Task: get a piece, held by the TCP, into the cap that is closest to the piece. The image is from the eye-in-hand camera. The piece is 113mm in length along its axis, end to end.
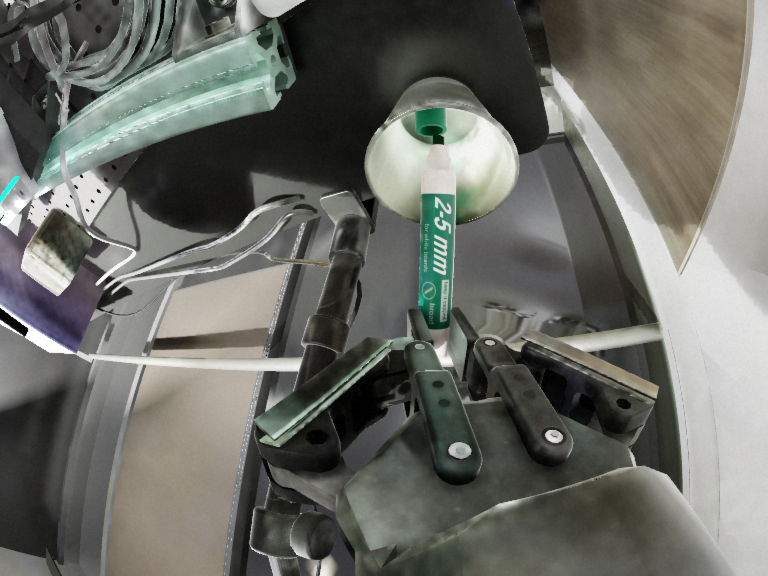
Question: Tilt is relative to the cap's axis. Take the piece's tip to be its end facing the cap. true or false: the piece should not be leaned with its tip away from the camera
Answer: false
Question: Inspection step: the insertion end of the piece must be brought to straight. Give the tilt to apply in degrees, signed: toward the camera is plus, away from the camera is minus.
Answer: -11°
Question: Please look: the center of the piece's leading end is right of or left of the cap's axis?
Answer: right
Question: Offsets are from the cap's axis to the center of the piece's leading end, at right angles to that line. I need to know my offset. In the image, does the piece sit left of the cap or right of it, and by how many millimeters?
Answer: Right of it, 3 mm
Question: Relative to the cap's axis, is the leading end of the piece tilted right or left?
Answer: right
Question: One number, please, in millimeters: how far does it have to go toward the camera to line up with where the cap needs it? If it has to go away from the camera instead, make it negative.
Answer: -10 mm
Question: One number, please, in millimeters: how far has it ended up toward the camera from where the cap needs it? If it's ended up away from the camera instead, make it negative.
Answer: +10 mm
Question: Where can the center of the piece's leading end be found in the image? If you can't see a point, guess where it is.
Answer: [437, 133]
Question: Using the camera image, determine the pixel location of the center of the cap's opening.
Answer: [431, 130]
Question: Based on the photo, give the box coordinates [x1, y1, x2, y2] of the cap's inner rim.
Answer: [419, 125, 443, 135]
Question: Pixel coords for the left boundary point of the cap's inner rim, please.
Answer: [419, 131]
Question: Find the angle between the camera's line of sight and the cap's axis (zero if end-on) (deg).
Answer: 64°
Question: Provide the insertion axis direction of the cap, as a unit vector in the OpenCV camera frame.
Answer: [-0.02, -1.00, -0.02]
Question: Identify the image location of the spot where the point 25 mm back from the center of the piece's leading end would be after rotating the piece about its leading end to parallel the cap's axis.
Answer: [440, 181]
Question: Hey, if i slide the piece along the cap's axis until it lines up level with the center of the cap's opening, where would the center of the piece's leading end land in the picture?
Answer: [436, 122]
